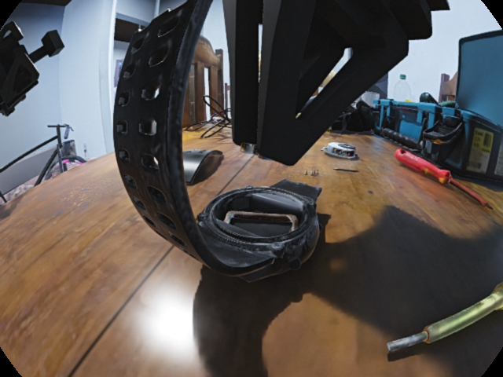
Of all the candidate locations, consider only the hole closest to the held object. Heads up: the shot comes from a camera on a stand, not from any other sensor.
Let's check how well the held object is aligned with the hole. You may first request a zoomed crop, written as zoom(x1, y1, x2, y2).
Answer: zoom(190, 110, 350, 270)
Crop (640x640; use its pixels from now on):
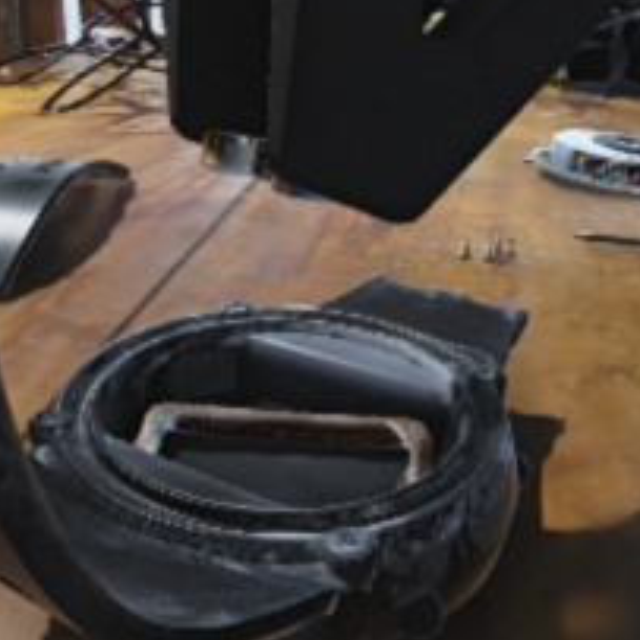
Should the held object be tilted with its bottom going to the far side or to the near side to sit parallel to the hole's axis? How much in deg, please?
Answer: far side, 10 deg
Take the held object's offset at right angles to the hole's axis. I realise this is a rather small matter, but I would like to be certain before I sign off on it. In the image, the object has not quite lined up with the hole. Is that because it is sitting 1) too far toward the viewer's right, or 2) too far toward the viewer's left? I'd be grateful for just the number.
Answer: 1
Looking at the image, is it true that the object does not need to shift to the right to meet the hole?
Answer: Yes
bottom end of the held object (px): [300, 189]
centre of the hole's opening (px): [281, 397]
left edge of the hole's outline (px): [101, 391]
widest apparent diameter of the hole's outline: 365 px
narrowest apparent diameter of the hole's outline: 187 px
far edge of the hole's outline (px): [284, 321]
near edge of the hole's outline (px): [276, 509]
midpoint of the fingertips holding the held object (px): [285, 178]
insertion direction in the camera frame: [0.00, 0.91, 0.41]
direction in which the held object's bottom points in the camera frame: [-0.20, 0.95, 0.25]
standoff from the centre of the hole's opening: 20.9 mm
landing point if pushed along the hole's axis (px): [294, 391]
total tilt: 15 deg
